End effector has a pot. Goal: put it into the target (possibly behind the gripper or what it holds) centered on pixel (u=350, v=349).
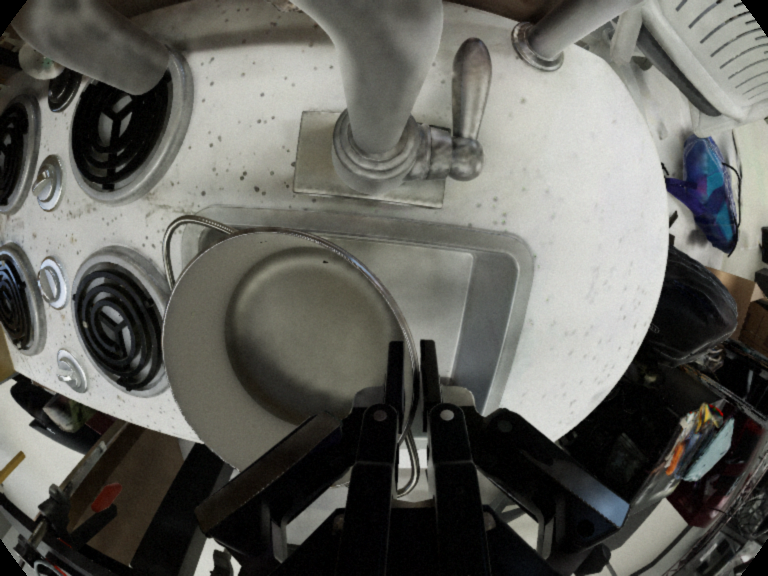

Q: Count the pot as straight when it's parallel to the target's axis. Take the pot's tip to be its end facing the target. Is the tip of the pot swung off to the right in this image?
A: Yes.

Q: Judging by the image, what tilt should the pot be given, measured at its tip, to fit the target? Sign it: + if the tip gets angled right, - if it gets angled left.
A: -11°

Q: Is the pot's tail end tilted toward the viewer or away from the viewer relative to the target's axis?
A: toward

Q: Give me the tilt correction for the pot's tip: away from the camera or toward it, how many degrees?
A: Toward the camera, 7°

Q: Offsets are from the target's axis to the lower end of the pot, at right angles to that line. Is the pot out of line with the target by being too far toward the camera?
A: Yes
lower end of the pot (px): (310, 341)
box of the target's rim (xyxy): [198, 223, 522, 436]
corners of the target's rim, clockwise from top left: (198, 223), (522, 254), (475, 436), (214, 416)
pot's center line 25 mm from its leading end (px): (296, 353)
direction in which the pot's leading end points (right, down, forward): [0.08, -0.10, 0.99]
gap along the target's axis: 24 mm
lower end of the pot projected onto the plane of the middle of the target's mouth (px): (315, 327)
